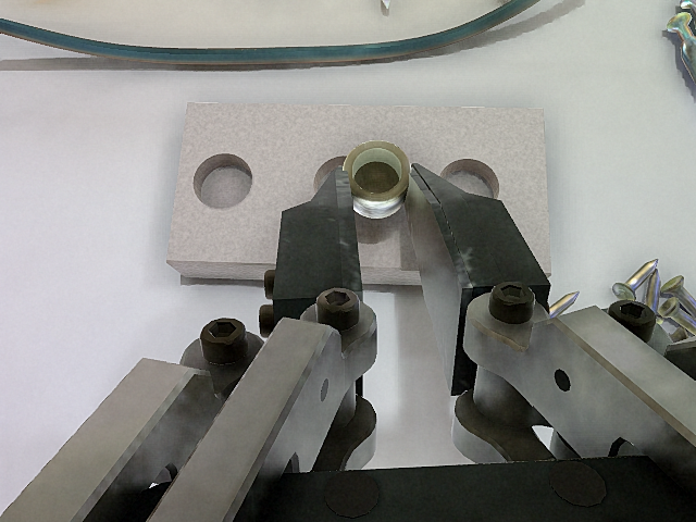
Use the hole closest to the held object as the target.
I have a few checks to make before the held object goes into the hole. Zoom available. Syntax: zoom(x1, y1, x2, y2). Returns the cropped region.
zoom(250, 90, 490, 330)
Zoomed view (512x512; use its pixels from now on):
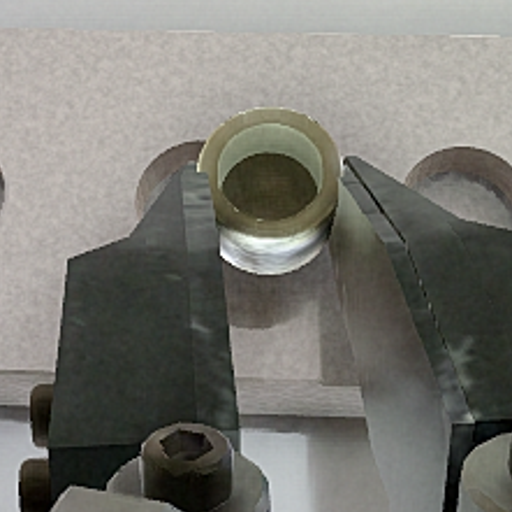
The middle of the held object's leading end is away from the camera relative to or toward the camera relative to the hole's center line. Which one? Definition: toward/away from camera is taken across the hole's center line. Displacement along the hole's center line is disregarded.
Toward
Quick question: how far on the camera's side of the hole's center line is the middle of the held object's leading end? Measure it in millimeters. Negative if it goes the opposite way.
+6.8
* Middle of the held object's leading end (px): (268, 217)
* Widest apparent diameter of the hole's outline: 130 px
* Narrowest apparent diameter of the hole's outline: 120 px
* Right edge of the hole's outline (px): (264, 195)
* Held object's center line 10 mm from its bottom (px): (270, 178)
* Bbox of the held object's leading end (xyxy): [203, 158, 333, 278]
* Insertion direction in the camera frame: [0.05, 0.27, 0.96]
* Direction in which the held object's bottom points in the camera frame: [0.03, 0.29, 0.96]
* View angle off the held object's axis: 23.4 degrees
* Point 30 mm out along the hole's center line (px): (182, 76)
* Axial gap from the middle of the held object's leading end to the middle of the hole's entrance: 9.5 mm
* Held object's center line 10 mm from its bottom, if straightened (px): (267, 180)
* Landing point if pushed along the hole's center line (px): (268, 248)
